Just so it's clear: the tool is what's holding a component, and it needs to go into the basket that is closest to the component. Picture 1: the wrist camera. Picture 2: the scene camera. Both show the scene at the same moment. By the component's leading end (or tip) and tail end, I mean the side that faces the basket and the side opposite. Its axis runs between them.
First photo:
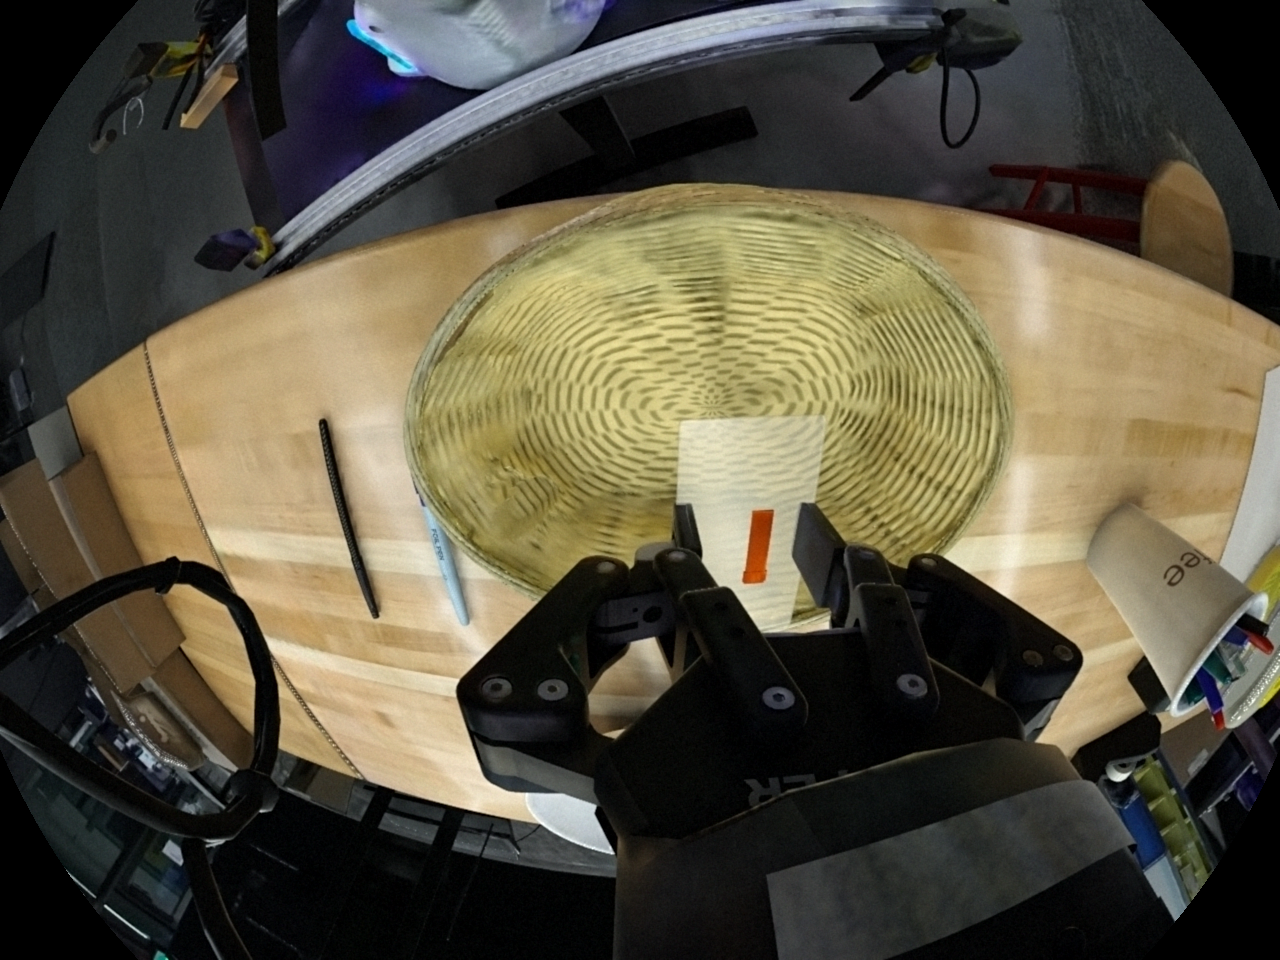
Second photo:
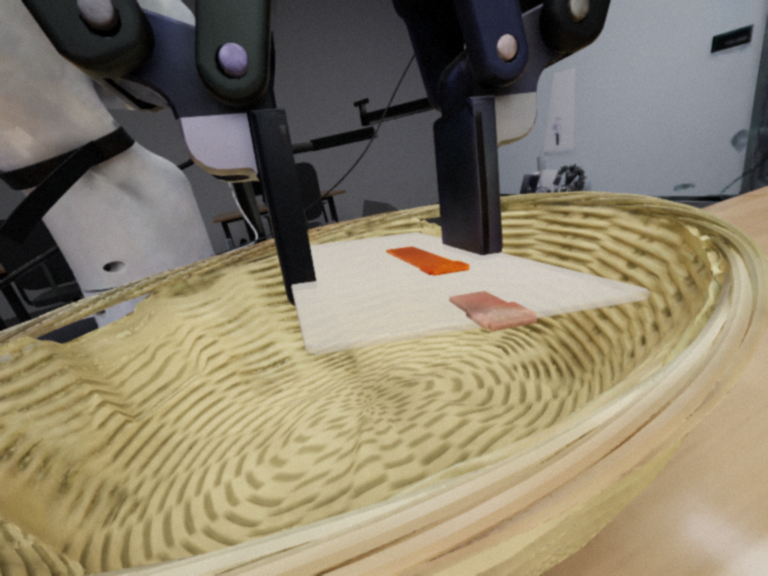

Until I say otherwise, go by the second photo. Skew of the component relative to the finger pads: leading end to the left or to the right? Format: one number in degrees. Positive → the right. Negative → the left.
-3
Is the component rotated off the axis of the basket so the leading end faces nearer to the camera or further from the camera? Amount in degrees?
4 degrees nearer
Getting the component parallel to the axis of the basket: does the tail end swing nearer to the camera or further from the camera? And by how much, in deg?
4 degrees nearer
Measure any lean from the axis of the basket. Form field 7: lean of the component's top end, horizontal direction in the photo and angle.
Right, 7°
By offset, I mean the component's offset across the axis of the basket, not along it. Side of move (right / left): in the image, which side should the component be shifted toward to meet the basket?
Left
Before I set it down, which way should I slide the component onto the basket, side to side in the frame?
Left
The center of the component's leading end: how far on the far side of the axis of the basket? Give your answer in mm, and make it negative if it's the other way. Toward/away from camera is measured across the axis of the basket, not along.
-24.1
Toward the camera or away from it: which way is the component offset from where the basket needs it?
Toward
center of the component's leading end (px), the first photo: (743, 535)
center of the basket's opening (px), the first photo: (718, 459)
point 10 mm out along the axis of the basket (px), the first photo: (719, 471)
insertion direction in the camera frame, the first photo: [0.10, -0.44, 0.89]
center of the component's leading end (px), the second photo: (392, 265)
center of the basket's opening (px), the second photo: (337, 275)
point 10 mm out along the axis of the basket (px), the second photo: (329, 244)
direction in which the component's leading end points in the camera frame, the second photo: [0.08, 0.96, 0.27]
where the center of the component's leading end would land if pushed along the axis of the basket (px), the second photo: (397, 290)
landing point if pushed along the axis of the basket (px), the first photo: (741, 526)
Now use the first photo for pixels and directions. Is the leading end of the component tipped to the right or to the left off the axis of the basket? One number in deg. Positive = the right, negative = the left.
-8
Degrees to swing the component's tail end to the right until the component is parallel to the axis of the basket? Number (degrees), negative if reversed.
-8
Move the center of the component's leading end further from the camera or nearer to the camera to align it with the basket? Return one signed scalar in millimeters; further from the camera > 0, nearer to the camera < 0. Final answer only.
-28.2
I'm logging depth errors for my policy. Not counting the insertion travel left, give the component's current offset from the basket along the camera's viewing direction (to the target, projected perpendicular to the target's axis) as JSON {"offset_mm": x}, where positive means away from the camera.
{"offset_mm": 28.2}
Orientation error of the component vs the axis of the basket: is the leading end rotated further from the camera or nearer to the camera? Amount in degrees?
1 degree further
